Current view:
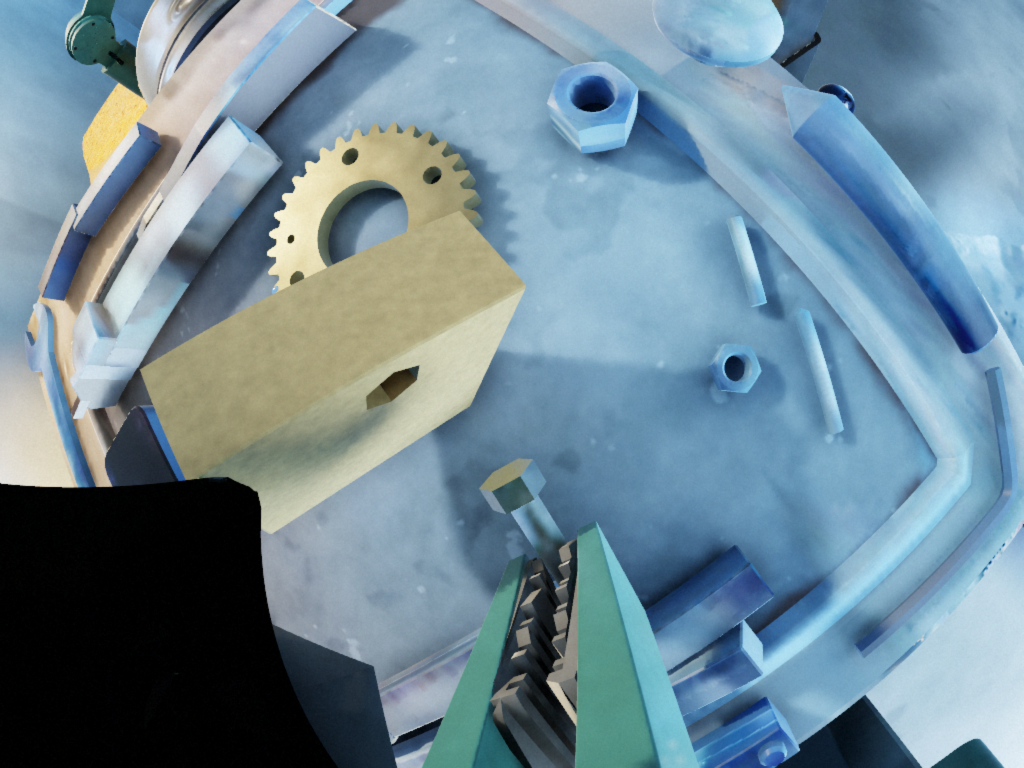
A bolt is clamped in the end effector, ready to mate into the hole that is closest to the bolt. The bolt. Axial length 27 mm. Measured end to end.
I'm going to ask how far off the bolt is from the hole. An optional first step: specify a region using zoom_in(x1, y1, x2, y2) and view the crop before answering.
zoom_in(290, 270, 700, 680)
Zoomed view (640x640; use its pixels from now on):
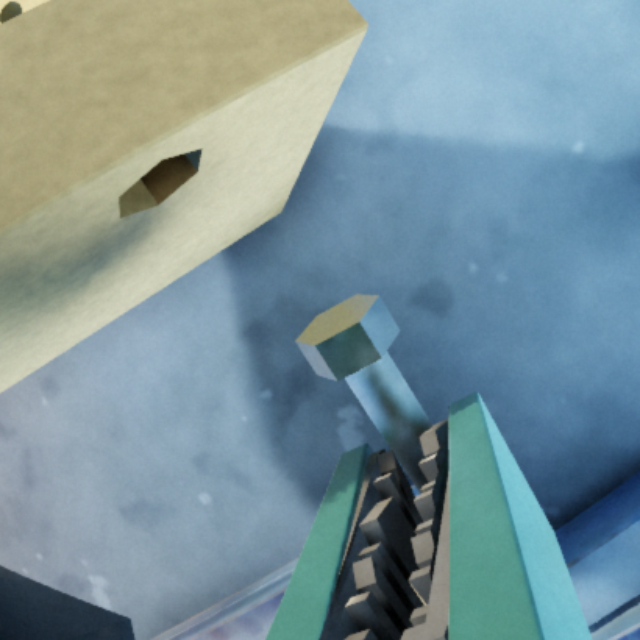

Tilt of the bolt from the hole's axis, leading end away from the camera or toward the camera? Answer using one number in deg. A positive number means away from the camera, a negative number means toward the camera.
-21

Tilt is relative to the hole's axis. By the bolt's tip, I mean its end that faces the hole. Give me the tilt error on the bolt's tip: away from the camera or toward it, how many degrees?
Toward the camera, 21°

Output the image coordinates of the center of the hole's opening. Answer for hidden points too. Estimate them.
(160, 183)

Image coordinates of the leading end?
(336, 318)

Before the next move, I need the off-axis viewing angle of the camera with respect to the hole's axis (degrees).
71

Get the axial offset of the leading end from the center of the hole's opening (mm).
26

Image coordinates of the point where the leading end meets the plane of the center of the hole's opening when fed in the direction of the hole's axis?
(207, 148)

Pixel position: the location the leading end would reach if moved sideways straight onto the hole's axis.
(287, 356)

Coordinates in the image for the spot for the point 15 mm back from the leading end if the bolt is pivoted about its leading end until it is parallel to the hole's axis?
(417, 420)
